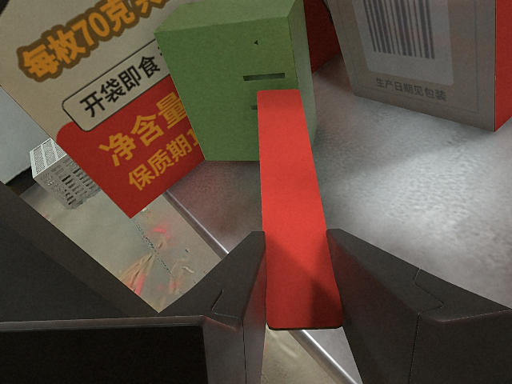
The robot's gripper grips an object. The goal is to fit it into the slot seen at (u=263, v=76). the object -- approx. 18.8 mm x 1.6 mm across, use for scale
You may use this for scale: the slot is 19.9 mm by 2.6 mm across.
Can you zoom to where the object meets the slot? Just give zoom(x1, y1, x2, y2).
zoom(160, 30, 330, 200)
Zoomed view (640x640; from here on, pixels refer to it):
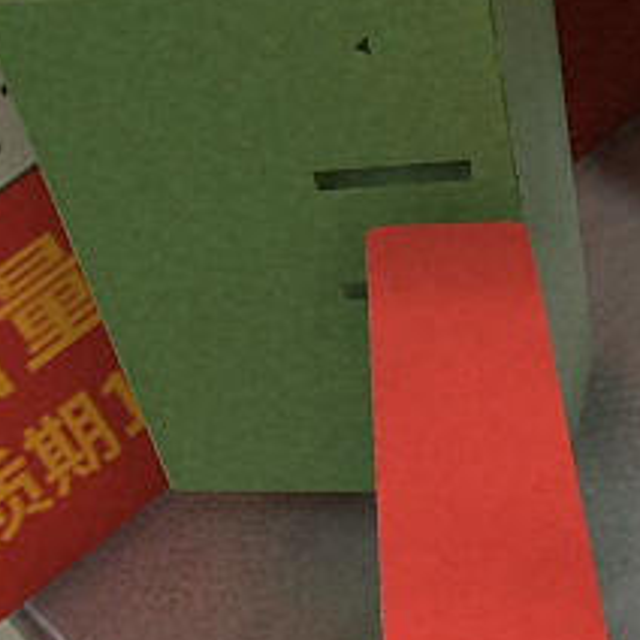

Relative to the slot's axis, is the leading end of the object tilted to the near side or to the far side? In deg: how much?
6° to the far side

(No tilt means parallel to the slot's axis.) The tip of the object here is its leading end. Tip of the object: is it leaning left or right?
Left.

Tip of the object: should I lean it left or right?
Right.

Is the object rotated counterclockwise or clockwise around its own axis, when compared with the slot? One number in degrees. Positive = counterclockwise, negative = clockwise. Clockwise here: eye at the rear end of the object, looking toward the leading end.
-11

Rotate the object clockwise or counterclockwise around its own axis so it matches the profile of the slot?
Counterclockwise
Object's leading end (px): [445, 230]
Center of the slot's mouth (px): [391, 175]
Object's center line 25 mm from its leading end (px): [461, 359]
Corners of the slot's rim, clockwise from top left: [312, 171], [469, 159], [473, 180], [317, 191]
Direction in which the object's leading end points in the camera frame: [-0.02, -0.73, 0.68]
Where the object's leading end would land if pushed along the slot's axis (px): [458, 195]
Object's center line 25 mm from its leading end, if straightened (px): [397, 360]
